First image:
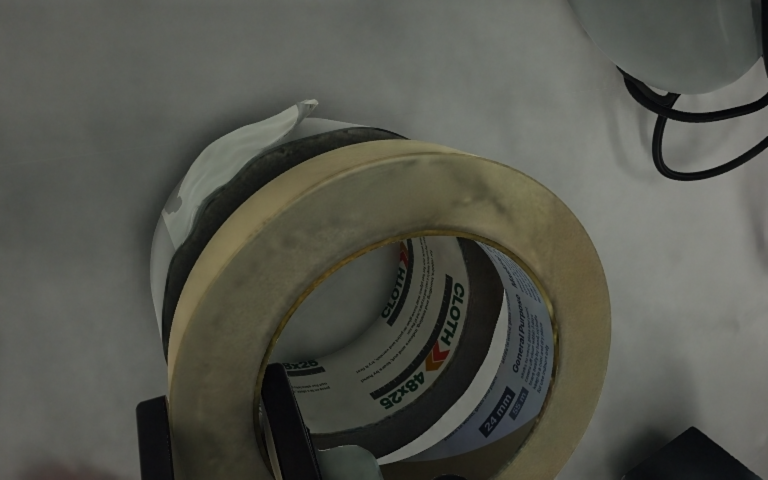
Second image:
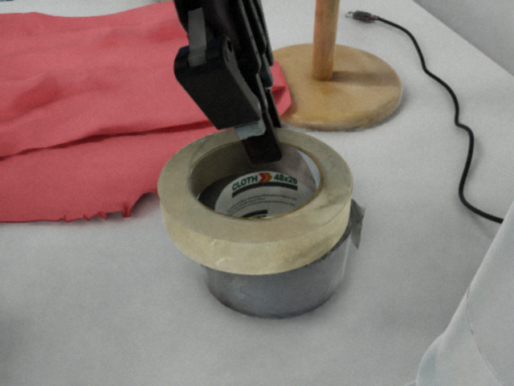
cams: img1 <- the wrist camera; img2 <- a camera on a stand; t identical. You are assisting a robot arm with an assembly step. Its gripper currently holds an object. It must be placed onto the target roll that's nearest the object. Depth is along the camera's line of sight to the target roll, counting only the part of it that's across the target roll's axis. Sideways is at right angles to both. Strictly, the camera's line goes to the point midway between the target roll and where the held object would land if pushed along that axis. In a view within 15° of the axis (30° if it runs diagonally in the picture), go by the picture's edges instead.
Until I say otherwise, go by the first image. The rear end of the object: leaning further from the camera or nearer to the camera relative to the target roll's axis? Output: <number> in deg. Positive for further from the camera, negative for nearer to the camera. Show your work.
If it were straight, the object would be seen about 34° from end-on
It's seen about 33° from end-on
Its rear end leans 34 - 33 = 1° nearer to the camera, so its leading end points further from the camera
Final answer: -1

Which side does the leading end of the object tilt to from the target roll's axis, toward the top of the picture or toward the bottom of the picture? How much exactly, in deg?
Up, 4°

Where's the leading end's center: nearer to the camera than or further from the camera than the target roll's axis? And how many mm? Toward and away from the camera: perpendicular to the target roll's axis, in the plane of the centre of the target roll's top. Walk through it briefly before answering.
The first image: leading end at (386, 345), target roll at (353, 312)
The second image: leading end at (255, 206), target roll at (273, 207)
Let g be the gap along the axis, d the offset away from the first image's camera, and s the offset downward in the first image
s ≈ 0.5 mm
In the first image it looks 13.2 mm out along the axis: 0.5 g + 0.87 d = 13.2
In the second image it looks 0.4 mm out along the axis: 0.72 g - 0.33 d + 0.61 s = 0.4
Solving: g = 5.6 mm, d = 11.9 mm
Final answer: Further, 11.9 mm

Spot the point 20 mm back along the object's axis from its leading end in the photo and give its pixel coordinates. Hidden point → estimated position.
(413, 379)

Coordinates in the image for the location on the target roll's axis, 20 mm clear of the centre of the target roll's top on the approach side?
(382, 339)

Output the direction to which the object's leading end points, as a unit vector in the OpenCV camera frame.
[-0.35, -0.27, 0.90]

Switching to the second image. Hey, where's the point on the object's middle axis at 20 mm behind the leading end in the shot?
(255, 181)

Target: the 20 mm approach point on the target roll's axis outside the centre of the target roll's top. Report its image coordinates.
(273, 184)

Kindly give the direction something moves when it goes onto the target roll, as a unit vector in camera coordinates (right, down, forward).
[0.01, 0.74, 0.67]

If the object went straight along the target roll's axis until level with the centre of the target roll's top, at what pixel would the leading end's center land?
(255, 212)

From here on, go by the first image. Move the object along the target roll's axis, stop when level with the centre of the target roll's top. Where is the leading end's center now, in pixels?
(378, 338)

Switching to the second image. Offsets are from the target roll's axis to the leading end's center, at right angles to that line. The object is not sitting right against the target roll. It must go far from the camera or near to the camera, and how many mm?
Far from the camera, by 4.9 mm.

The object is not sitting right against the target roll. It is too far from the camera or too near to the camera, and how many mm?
Too near to the camera, by 4.9 mm.

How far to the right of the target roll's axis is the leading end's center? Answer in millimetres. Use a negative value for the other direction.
-11.0

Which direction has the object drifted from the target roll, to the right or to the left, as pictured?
It has drifted to the left.
